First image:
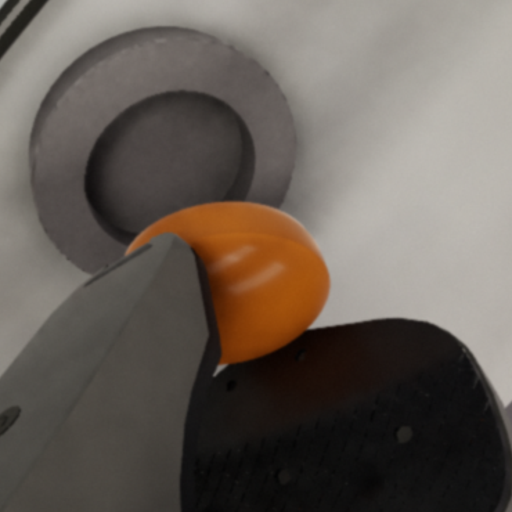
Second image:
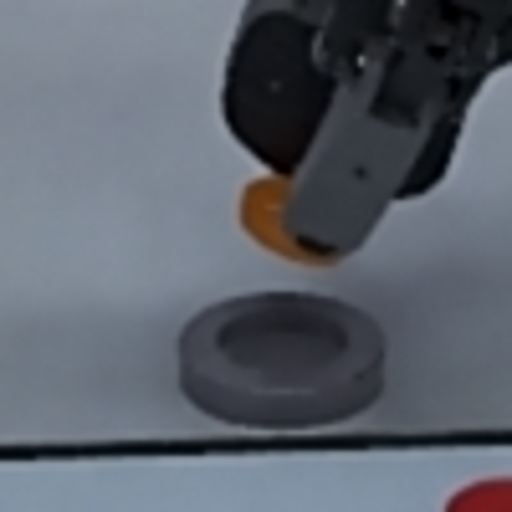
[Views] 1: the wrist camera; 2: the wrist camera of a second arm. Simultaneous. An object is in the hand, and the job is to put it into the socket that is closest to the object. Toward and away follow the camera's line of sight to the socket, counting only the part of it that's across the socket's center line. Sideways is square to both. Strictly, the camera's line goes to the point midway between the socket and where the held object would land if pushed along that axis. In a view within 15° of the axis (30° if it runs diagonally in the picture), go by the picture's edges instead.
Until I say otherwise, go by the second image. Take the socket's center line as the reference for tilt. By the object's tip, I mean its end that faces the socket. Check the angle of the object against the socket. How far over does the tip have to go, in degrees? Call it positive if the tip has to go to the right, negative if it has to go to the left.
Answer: +20°
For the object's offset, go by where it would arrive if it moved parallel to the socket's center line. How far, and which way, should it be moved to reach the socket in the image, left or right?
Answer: 2.3 mm left
